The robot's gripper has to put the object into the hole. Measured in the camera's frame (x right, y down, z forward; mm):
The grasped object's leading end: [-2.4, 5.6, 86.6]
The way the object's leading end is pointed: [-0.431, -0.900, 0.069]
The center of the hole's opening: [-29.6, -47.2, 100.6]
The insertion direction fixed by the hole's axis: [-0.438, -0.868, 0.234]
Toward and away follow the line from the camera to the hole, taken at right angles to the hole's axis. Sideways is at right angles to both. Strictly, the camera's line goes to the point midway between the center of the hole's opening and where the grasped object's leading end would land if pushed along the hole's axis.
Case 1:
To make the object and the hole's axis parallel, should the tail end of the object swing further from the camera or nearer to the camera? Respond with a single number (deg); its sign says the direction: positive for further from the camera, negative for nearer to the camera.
-10
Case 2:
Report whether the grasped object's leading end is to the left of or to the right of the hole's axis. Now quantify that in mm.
0.5 mm right
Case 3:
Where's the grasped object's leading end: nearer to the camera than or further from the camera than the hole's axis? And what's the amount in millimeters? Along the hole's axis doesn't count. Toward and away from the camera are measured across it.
0.2 mm further
